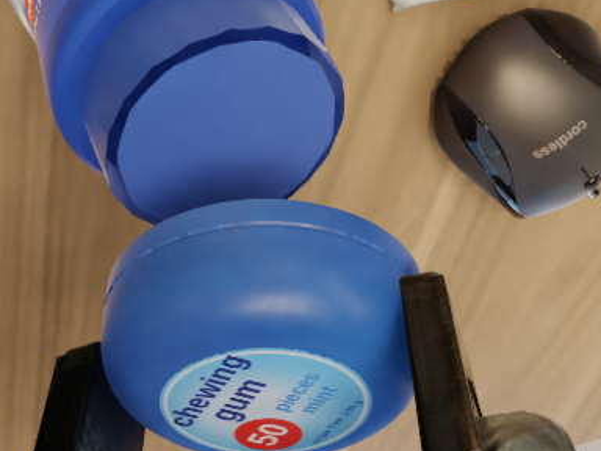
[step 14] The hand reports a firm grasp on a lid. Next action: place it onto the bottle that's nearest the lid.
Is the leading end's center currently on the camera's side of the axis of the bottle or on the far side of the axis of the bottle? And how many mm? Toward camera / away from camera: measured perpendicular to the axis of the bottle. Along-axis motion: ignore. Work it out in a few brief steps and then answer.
Leading end at (266, 299), bottle at (230, 141)
Gap along the axis ≈ 26.8 mm
Pushed straight on, it lands at (214, 199)
Its miss has a component of 43.4 px away from the camera
Scale that way ≈ 3.76 px/mm
Offset = 43.4 / 3.76 = 11.5 mm
=> far side, 11.5 mm
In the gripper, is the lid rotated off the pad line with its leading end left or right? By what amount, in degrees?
right, 1°
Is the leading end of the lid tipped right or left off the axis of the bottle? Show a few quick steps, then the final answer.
Leading end at (266, 299)
20 mm back along its center line: (266, 401)
If it were straight, that would be at (313, 388)
The difference has a component of 47.7 px left
At about 6.32 px/mm, that's 47.7 / 6.32 = 7.5 mm
Its back end leans asin(7.5 / 20) = 22° that way, so its leading end points right
=> right
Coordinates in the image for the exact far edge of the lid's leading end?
(309, 379)
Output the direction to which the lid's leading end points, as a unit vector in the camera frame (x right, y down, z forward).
[-0.01, -0.73, 0.68]
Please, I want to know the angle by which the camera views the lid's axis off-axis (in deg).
54°
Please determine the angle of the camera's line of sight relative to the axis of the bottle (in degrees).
44°
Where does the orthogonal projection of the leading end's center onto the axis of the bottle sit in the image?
(287, 239)
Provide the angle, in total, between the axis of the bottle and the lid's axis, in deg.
22°
